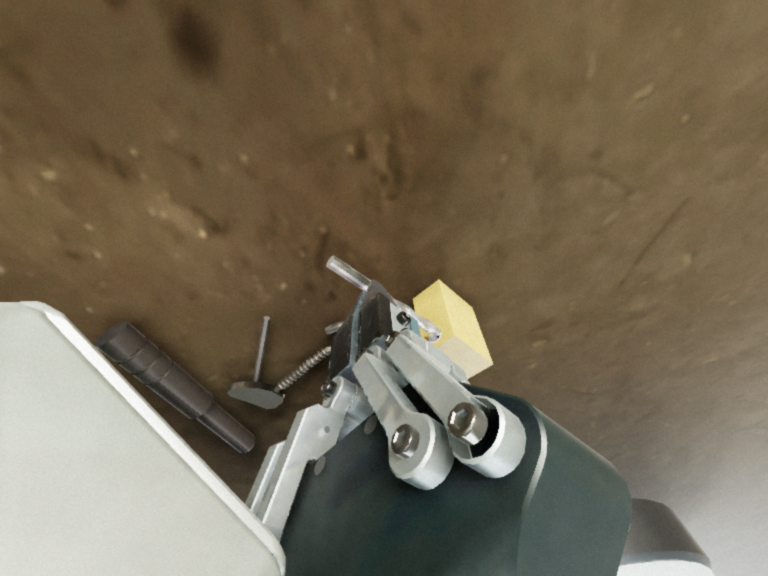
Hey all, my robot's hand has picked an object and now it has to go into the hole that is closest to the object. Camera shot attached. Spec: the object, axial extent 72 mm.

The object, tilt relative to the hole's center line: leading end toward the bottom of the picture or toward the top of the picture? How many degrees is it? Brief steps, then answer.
Leading end at (437, 332)
50 mm back along its center line: (367, 285)
If it were straight, that would be at (369, 283)
The difference has a component of 3.5 px toward the bottom of the picture
At about 2.12 px/mm, that's 3.5 / 2.12 = 1.7 mm
Its rear end leans asin(1.7 / 50) = 2° that way, so its leading end points toward the top of the picture
=> 2 deg up
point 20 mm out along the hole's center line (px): (410, 318)
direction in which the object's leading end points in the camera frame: [0.73, 0.50, 0.47]
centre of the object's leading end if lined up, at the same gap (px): (432, 334)
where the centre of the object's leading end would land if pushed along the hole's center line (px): (439, 334)
